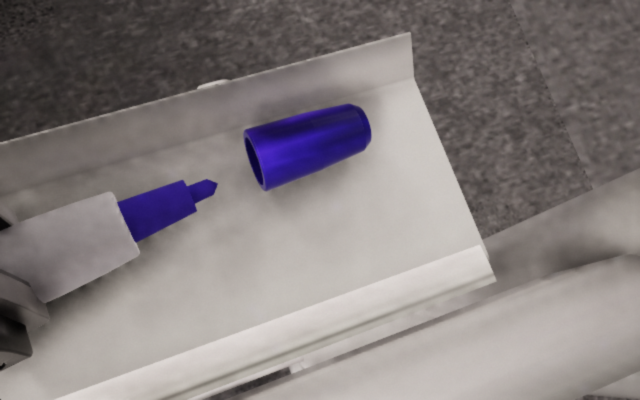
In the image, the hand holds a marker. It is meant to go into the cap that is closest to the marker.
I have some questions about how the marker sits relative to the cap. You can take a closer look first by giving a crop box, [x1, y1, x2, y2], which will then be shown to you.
[80, 60, 310, 290]
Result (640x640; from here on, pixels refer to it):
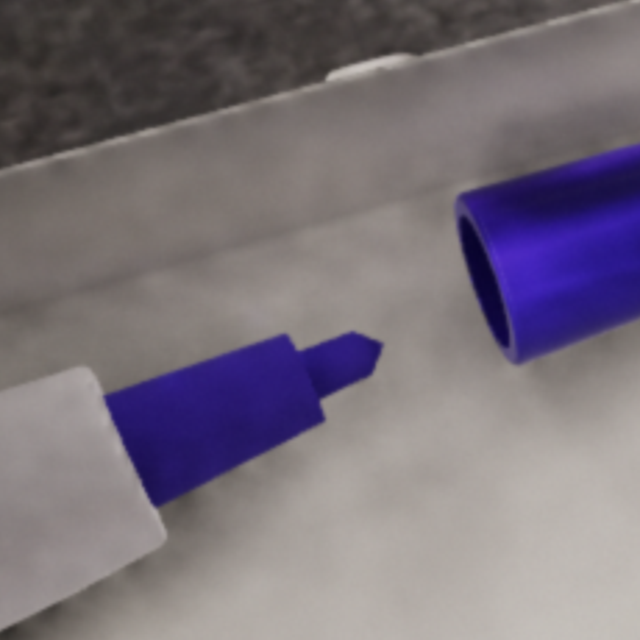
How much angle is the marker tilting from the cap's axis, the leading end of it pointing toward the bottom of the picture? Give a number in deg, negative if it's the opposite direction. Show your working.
Leading end at (384, 343)
20 mm back along its center line: (153, 442)
If it were straight, that would be at (145, 424)
The difference has a component of 19.9 px toward the bottom of the picture
At about 12.58 px/mm, that's 19.9 / 12.58 = 1.6 mm
Its tail end leans asin(1.6 / 20) = 5° that way, so its leading end points toward the top of the picture
Answer: -5
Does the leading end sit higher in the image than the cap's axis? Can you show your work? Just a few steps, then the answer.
Leading end at (384, 343), cap at (484, 281)
Gap along the axis ≈ 9.7 mm
Pushed straight in, it lands at (494, 306)
Its miss has a component of 26.5 px toward the bottom of the picture
Scale that way ≈ 11.97 px/mm
Offset = 26.5 / 11.97 = 2.2 mm
Answer: No
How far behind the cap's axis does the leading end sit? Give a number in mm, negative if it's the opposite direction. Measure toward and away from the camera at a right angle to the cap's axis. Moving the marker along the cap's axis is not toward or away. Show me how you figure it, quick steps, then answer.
Leading end at (384, 343), cap at (484, 281)
Gap along the axis ≈ 9.7 mm
Pushed straight in, it lands at (494, 306)
Its miss has a component of 1.7 px toward the viewer
Scale that way ≈ 1.9 px/mm
Offset = 1.7 / 1.9 = 0.9 mm
Answer: -0.9
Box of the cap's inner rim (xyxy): [459, 215, 509, 347]
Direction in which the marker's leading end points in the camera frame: [0.88, -0.40, 0.25]
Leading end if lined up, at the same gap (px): (374, 318)
